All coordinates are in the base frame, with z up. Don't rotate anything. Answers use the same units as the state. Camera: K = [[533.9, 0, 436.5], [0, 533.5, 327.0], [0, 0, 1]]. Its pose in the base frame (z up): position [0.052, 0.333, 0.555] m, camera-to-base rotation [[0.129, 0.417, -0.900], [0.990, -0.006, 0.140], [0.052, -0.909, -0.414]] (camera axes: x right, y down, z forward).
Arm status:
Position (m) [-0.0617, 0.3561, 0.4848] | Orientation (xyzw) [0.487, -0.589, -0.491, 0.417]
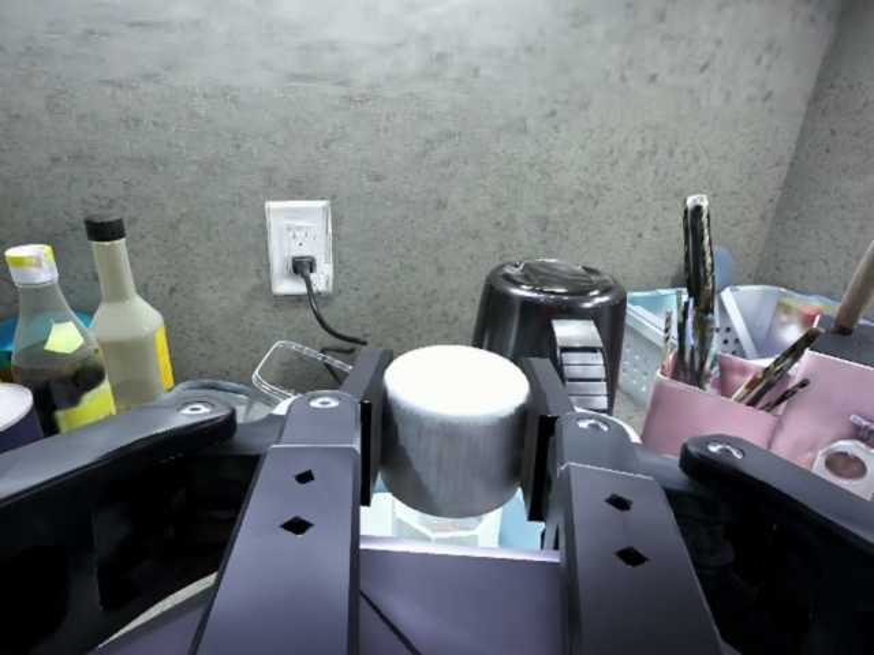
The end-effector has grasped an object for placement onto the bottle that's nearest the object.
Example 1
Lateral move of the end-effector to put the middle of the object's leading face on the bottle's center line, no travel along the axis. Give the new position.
[-0.0643, 0.3563, 0.4848]

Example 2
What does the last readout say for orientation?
[0.487, -0.589, -0.491, 0.417]
